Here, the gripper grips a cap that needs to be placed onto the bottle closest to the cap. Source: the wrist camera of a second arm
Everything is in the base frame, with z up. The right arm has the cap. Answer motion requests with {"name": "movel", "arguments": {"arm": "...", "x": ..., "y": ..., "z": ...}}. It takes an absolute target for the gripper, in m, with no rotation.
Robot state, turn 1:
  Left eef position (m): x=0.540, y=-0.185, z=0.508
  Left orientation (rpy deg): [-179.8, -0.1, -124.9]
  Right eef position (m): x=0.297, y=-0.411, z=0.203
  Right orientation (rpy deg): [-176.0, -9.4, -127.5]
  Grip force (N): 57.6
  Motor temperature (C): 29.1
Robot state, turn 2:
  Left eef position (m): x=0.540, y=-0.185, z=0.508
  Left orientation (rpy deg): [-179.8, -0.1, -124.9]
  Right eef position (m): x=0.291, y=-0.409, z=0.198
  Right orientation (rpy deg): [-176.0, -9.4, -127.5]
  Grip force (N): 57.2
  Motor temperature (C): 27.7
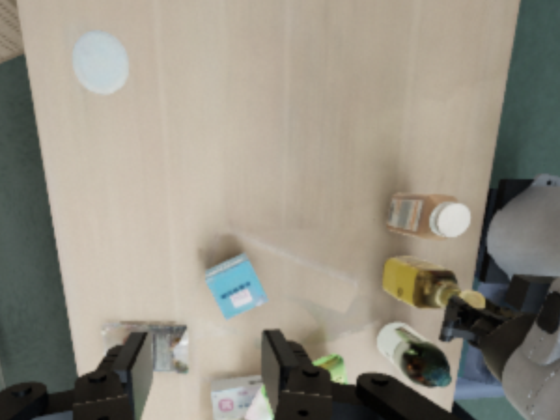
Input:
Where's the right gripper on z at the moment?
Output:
0.198
